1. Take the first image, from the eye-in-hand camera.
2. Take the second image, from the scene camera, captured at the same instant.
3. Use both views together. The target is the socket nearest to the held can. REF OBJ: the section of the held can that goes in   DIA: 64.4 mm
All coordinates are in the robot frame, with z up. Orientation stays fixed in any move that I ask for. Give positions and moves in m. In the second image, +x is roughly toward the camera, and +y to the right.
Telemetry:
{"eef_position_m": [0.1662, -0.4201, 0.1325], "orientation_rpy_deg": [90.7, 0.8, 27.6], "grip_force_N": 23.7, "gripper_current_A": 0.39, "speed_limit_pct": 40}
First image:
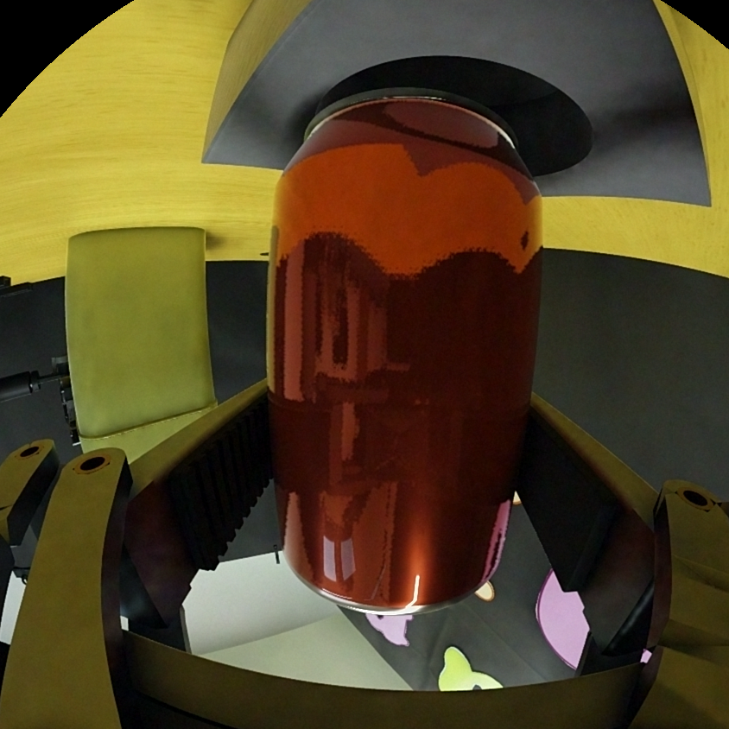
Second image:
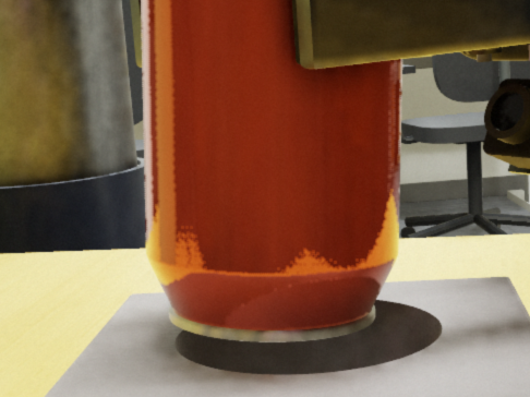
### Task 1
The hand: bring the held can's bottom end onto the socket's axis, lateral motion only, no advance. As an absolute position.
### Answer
[0.1739, -0.4123, 0.1325]
